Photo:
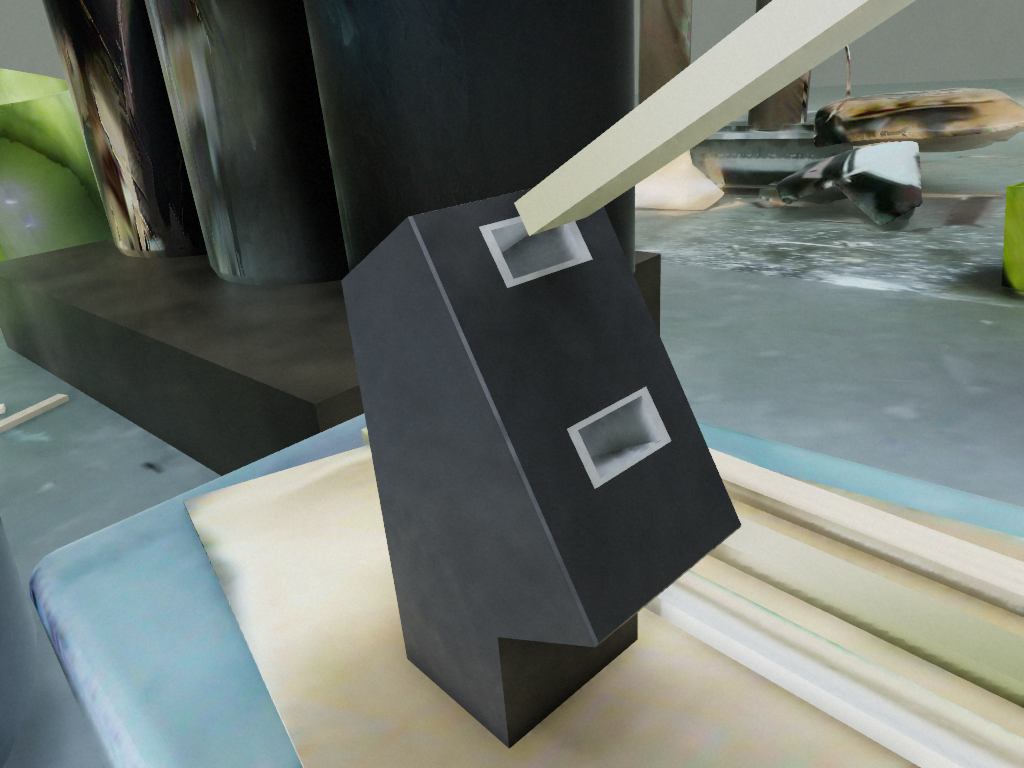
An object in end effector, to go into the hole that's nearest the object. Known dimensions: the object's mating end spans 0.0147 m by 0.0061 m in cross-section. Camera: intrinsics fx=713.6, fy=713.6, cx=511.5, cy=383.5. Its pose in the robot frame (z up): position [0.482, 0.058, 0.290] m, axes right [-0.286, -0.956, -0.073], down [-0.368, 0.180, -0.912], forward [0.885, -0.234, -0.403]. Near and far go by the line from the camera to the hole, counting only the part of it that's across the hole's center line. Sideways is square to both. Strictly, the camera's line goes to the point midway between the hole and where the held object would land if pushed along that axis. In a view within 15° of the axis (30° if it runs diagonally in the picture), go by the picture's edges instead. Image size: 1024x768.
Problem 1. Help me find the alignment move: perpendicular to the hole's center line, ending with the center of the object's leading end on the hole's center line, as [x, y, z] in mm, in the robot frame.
[-2.7, 1.0, -3.6]
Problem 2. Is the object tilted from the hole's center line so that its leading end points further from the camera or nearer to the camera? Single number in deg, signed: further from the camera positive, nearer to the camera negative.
0
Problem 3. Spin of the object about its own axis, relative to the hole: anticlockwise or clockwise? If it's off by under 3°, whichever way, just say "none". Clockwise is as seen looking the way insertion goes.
none
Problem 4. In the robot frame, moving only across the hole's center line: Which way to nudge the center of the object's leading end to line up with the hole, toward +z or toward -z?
-z
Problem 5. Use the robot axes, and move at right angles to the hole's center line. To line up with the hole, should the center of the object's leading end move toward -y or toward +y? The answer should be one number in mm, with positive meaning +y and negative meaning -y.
1
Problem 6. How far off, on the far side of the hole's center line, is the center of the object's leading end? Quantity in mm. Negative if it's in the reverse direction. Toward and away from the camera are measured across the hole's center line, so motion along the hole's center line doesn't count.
3
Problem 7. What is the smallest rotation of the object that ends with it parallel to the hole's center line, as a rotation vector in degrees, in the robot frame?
[0, 0, 0]
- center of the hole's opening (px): (538, 243)
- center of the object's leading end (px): (550, 211)
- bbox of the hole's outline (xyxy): [490, 210, 582, 279]
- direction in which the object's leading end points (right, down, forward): [-0.55, 0.23, 0.80]
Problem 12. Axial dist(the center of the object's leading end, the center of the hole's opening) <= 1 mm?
no
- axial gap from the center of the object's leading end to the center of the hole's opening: 4 mm
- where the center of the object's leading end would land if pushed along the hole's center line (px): (538, 220)
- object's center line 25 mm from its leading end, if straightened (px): (652, 139)
